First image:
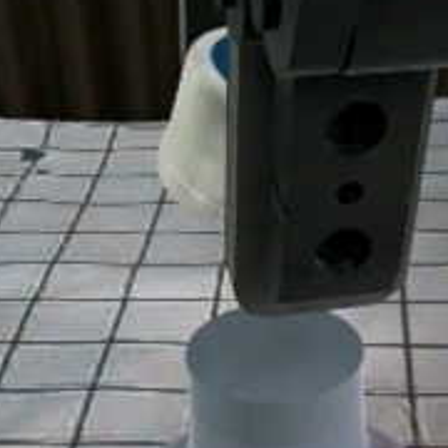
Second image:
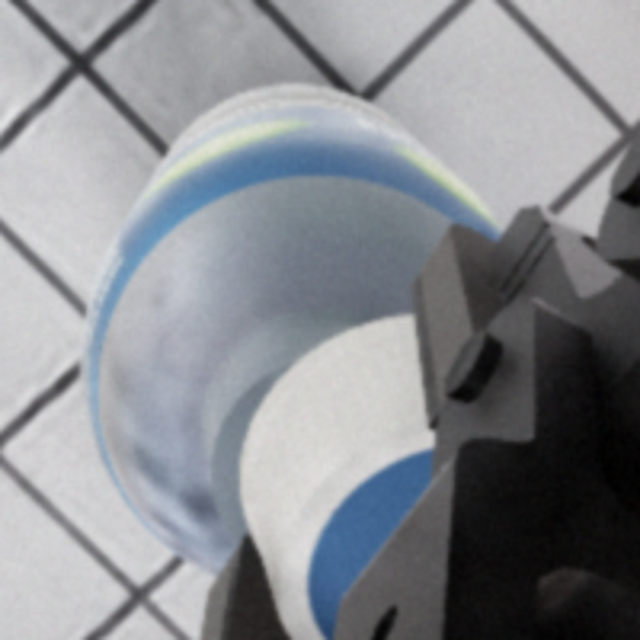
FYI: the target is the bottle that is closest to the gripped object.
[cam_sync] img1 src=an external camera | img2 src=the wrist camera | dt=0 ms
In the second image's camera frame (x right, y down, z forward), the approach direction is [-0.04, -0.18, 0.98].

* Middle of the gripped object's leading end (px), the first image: (267, 185)
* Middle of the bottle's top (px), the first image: (274, 349)
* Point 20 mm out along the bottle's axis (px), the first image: (269, 222)
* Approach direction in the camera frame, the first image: [0.04, 0.87, 0.49]
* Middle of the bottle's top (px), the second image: (328, 472)
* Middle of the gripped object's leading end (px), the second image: (403, 461)
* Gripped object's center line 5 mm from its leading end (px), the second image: (416, 490)
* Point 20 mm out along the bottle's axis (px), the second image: (336, 531)
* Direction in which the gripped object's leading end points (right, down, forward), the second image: [-0.20, -0.45, 0.87]
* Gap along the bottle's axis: 20.9 mm
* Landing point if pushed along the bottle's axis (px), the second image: (387, 407)
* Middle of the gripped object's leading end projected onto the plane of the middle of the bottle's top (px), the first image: (272, 313)
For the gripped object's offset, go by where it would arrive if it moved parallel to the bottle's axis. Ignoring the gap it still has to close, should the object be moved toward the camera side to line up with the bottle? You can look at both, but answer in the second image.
No
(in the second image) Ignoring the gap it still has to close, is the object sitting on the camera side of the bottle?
Yes
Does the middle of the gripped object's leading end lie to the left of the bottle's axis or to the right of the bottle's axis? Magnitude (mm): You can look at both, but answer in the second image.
Right, 7.6 mm
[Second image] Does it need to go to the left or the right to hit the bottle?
left
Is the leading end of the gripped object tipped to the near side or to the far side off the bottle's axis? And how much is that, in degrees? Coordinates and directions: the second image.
Near side, 18.3°
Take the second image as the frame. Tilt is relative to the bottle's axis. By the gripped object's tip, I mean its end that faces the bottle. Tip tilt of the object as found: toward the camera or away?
As found, the tip is tilted 18.3° toward the camera.
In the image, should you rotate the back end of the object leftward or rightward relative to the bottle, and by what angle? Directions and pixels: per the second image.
Leftward, 5.5°
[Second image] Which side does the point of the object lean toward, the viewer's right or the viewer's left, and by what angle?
The viewer's left, 5.5°
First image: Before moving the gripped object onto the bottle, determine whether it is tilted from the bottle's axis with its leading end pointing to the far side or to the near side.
Far side
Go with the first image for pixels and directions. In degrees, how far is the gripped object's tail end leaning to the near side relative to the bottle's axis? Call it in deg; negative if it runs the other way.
6.4
